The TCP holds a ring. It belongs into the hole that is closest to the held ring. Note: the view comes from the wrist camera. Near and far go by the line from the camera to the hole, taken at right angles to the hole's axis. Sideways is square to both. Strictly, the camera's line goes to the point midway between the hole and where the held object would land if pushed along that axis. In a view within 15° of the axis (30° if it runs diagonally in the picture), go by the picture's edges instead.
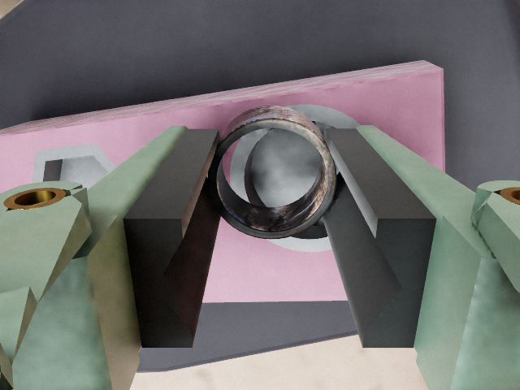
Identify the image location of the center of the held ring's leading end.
(271, 162)
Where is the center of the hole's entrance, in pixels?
(305, 183)
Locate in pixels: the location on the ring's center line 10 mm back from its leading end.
(271, 176)
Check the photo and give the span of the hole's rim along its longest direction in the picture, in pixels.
127 px
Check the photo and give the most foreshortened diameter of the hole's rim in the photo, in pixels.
118 px
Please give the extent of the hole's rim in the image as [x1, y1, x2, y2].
[244, 120, 369, 238]
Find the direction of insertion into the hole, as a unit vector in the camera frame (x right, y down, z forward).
[0.21, -0.37, 0.91]
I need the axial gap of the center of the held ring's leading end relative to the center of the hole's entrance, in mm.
3.6 mm
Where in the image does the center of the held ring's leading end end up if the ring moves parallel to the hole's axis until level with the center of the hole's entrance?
(273, 158)
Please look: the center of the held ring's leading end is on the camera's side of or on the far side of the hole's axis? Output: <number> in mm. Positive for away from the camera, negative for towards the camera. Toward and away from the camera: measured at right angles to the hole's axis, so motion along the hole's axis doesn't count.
-2.6
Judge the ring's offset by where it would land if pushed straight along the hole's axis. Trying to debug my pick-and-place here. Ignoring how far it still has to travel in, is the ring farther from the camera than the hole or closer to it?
Closer
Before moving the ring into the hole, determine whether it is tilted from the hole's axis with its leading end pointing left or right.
Left
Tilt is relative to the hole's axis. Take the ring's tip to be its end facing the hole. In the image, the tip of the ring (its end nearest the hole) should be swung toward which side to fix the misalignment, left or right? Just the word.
right
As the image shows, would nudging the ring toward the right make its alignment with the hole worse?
No
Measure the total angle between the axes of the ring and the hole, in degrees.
12°
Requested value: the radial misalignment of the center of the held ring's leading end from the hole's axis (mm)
10.6 mm
